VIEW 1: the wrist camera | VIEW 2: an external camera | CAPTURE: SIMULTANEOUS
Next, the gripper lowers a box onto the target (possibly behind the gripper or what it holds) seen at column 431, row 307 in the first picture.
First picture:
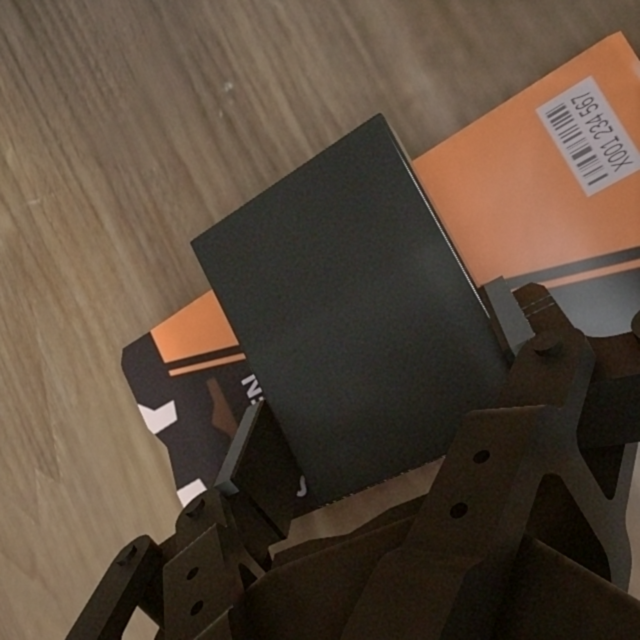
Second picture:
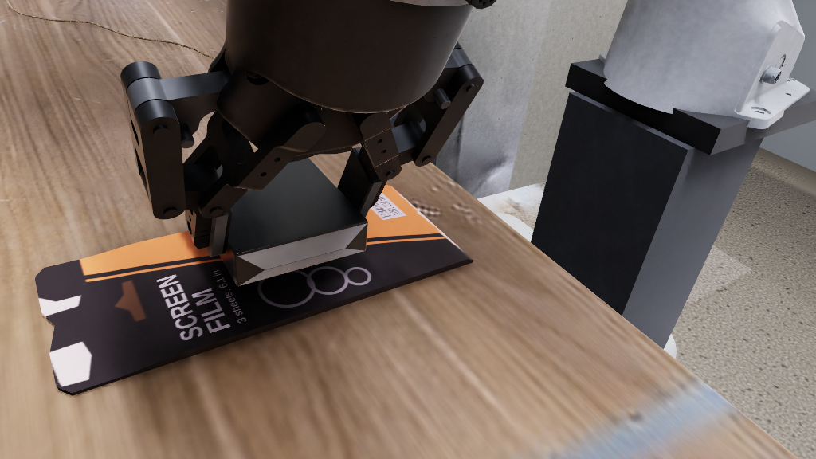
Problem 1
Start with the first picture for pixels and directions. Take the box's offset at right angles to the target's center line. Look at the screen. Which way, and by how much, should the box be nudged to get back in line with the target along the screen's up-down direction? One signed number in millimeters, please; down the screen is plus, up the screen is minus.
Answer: -1.9 mm
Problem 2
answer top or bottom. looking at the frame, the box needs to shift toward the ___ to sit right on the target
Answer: top
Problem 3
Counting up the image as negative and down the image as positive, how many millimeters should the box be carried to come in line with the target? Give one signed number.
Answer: -1.9 mm
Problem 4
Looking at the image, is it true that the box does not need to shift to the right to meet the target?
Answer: No
